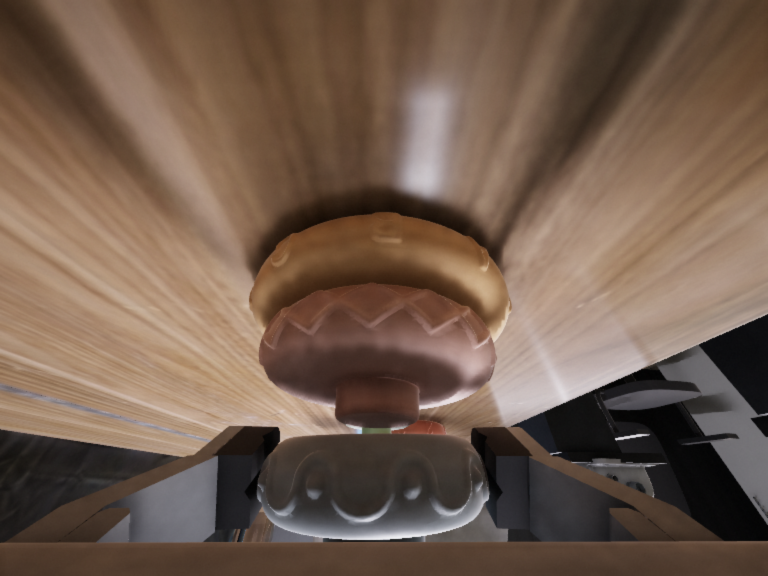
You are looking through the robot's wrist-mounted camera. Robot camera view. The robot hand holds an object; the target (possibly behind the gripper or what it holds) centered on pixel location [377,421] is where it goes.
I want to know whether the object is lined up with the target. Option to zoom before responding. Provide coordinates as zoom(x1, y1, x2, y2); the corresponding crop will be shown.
zoom(300, 256, 620, 576)
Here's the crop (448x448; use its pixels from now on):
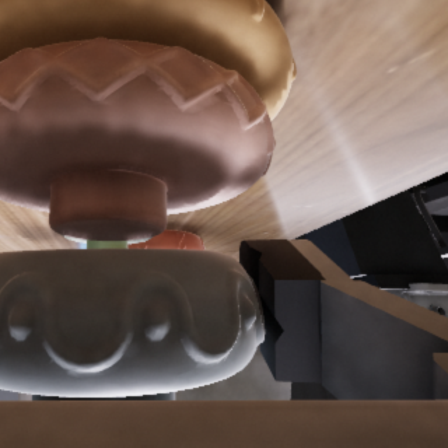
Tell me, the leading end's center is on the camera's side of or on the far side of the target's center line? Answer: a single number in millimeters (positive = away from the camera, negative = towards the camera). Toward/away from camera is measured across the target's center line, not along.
4.7
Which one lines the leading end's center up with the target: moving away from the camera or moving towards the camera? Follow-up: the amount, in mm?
4.7 mm towards
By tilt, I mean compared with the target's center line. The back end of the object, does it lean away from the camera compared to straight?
Yes
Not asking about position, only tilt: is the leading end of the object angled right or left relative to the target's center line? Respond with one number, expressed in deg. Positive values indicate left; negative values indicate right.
1.3
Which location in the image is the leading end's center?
(105, 254)
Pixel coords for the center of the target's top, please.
(107, 231)
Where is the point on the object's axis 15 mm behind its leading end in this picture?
(104, 344)
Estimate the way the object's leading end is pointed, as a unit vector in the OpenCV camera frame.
[-0.01, -0.83, 0.55]
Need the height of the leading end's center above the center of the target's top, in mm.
3.7
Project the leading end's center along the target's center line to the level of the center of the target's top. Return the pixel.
(105, 235)
